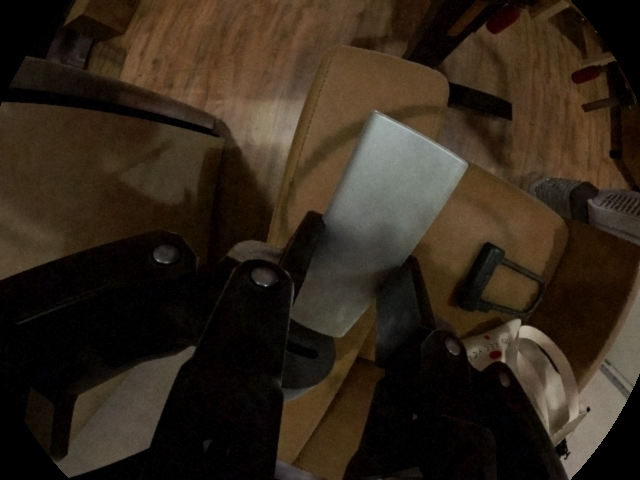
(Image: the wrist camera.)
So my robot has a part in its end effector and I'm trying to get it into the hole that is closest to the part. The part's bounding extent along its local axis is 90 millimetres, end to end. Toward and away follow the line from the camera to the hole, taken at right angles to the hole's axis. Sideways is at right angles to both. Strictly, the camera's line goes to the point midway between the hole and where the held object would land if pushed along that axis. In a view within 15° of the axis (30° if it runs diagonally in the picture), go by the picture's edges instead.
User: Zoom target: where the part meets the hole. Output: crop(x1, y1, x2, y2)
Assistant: crop(240, 110, 610, 480)
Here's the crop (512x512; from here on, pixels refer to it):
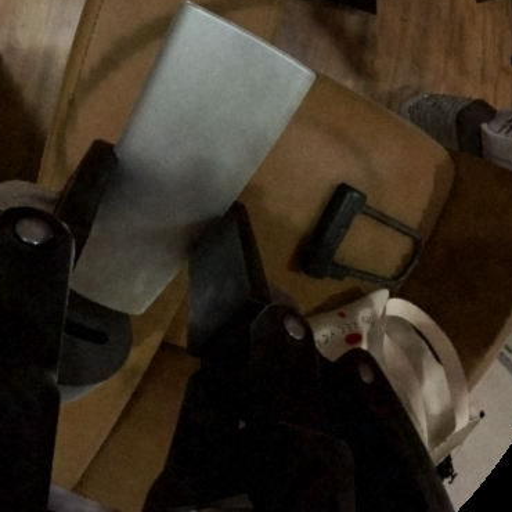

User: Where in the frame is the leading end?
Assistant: (101, 293)

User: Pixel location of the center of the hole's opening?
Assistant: (72, 322)

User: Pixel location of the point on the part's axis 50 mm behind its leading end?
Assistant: (169, 184)

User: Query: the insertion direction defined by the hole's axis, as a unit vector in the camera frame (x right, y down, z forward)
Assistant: [-0.38, 0.73, 0.58]

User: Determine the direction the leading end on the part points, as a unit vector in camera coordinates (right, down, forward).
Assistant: [-0.35, 0.75, 0.56]

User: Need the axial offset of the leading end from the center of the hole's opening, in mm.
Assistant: 25 mm

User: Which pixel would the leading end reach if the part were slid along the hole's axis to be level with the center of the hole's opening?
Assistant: (78, 323)

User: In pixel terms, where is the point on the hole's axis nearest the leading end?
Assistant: (93, 292)

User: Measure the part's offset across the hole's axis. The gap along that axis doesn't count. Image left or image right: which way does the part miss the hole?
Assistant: Image right

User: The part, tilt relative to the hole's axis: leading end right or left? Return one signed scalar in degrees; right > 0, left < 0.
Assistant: 2

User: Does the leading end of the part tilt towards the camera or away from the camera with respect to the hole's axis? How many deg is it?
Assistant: towards, 1°

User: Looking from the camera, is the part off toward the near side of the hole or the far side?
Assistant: Far side

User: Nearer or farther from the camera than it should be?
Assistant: farther

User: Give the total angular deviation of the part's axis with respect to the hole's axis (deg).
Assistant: 2°
